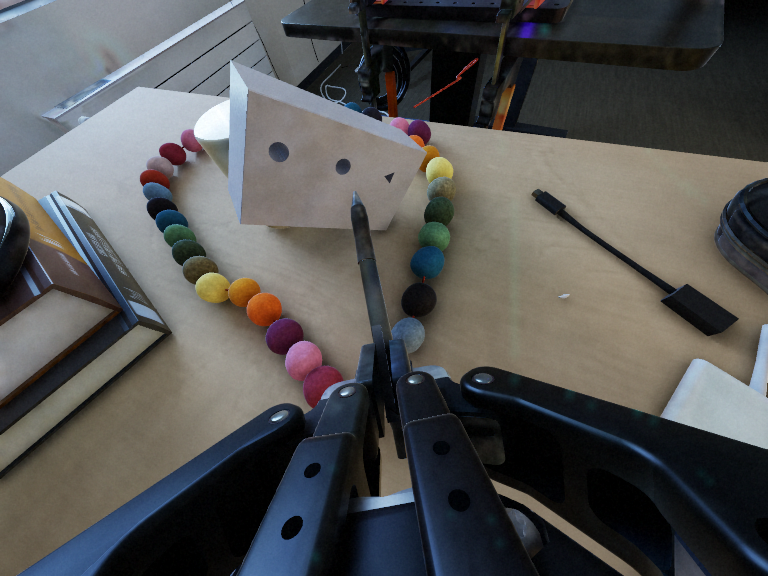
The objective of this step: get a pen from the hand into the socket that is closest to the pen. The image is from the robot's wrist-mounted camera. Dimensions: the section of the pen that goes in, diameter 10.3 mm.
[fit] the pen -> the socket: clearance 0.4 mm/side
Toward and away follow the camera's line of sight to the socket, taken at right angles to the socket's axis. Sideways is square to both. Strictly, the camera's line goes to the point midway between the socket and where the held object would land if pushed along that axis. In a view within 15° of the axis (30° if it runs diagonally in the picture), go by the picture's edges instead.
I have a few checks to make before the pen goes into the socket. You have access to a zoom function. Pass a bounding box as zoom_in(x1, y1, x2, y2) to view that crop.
zoom_in(280, 150, 400, 270)
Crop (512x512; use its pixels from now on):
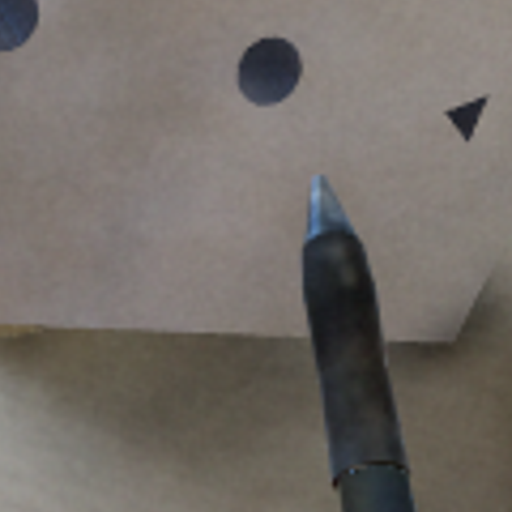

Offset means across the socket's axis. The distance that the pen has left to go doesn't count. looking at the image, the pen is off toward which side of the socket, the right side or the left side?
the left side

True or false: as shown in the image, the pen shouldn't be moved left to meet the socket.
True

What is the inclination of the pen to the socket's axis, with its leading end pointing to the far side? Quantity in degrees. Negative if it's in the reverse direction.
-2

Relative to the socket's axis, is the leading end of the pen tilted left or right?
Right

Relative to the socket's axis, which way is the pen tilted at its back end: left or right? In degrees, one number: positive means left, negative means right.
21

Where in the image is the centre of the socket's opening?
(269, 72)

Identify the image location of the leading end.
(319, 179)

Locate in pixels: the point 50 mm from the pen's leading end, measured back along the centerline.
(376, 481)

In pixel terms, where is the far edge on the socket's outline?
(288, 96)

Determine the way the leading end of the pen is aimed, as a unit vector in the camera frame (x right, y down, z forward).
[-0.19, -0.92, 0.34]

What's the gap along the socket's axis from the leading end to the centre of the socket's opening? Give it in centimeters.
2.76 cm

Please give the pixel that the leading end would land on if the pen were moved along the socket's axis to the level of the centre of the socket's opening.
(244, 80)

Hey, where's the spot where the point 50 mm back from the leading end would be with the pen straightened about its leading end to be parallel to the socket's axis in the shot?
(491, 408)

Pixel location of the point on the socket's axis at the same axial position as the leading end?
(346, 169)

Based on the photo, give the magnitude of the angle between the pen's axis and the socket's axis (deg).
21 degrees
